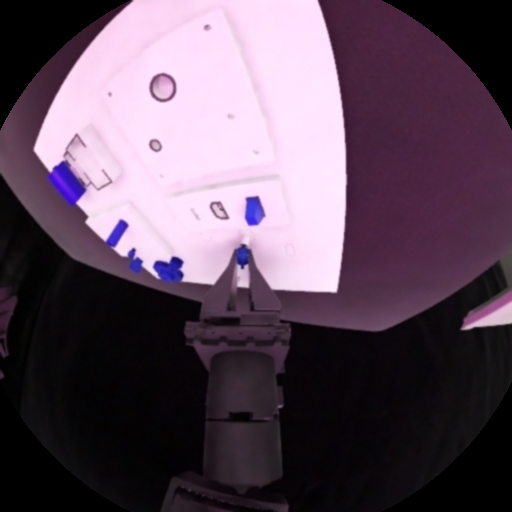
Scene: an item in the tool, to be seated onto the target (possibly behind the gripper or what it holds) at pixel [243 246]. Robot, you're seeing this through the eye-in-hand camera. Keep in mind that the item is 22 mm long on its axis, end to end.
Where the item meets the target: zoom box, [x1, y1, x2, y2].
[190, 200, 290, 300]
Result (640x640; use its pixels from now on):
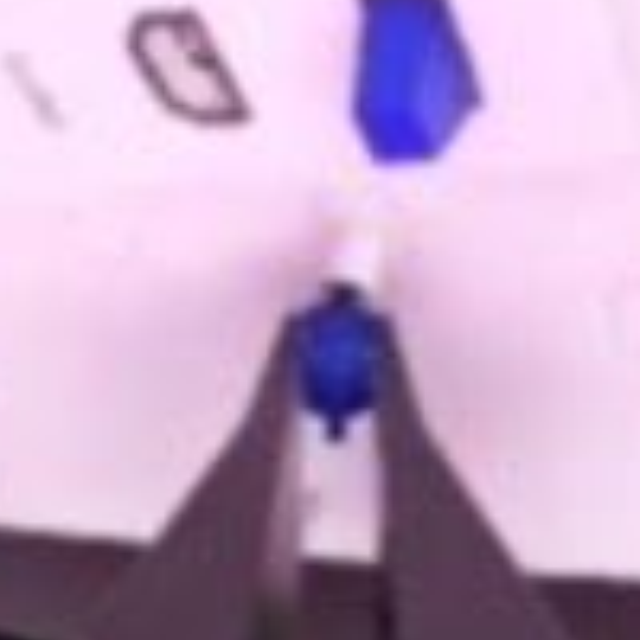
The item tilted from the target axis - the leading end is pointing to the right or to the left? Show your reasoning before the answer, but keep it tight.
Leading end at [338, 323]
20 mm back along its center line: [335, 429]
If it were straight, that would be at [307, 427]
The difference has a component of 27.5 px to the right
At about 6.39 px/mm, that's 27.5 / 6.39 = 4.3 mm
Its back end leans asin(4.3 / 20) = 12° that way, so its leading end points to the left
=> Left
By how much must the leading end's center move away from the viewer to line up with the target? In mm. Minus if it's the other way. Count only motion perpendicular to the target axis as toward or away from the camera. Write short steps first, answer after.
Leading end at [338, 323], target at [344, 298]
Gap along the axis ≈ 2.5 mm
Pushed straight on, it lands at [342, 311]
Its miss has a component of 13.7 px away from the viewer
Scale that way ≈ 3.31 px/mm
Offset = 13.7 / 3.31 = 4.1 mm
=> -4.1
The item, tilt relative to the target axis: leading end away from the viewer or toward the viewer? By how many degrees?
3° away
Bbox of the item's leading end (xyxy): [297, 299, 380, 346]
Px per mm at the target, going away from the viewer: 3.4
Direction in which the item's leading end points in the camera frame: [-0.01, -0.84, 0.54]
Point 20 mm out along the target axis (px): [313, 401]
